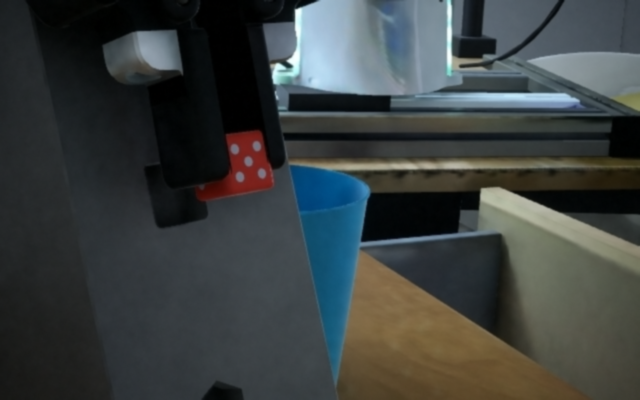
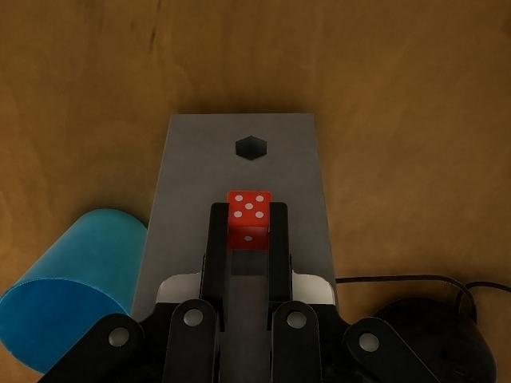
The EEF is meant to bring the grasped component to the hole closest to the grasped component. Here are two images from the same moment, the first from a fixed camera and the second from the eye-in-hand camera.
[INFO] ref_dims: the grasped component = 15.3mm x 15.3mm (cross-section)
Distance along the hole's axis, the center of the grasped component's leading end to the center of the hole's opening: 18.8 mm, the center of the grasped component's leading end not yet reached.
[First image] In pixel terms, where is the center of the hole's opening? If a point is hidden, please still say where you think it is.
(176, 191)

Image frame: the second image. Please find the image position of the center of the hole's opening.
(249, 255)

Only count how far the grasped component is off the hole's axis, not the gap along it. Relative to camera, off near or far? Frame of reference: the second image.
Near

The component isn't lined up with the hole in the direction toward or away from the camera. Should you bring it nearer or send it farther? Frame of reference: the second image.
Farther

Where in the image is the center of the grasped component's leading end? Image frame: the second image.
(248, 233)

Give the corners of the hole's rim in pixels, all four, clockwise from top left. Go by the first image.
(143, 164), (196, 155), (209, 218), (156, 229)

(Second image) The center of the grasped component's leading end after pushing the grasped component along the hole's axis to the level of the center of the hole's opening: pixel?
(250, 262)

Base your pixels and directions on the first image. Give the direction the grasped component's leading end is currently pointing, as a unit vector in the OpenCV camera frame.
[-0.64, 0.12, 0.76]

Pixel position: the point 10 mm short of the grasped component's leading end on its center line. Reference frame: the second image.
(249, 216)

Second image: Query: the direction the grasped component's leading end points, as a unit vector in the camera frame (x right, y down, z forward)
[-0.01, 0.67, 0.74]

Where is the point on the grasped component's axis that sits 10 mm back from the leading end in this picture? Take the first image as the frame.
(236, 164)

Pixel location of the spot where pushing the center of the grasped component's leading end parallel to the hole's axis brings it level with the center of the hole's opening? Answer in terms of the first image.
(173, 180)

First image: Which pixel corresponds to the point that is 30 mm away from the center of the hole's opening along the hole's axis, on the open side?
(243, 175)

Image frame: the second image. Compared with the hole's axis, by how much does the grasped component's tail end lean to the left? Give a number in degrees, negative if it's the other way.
-2

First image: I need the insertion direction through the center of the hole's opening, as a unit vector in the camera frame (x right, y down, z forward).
[-0.66, 0.14, 0.74]

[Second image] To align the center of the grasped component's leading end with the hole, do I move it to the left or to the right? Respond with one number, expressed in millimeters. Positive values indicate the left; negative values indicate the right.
+0.1

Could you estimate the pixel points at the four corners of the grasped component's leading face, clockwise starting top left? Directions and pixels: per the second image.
(229, 216), (270, 217), (270, 252), (226, 250)

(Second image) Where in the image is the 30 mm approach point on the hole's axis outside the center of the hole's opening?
(247, 206)

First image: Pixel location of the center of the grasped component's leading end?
(213, 169)
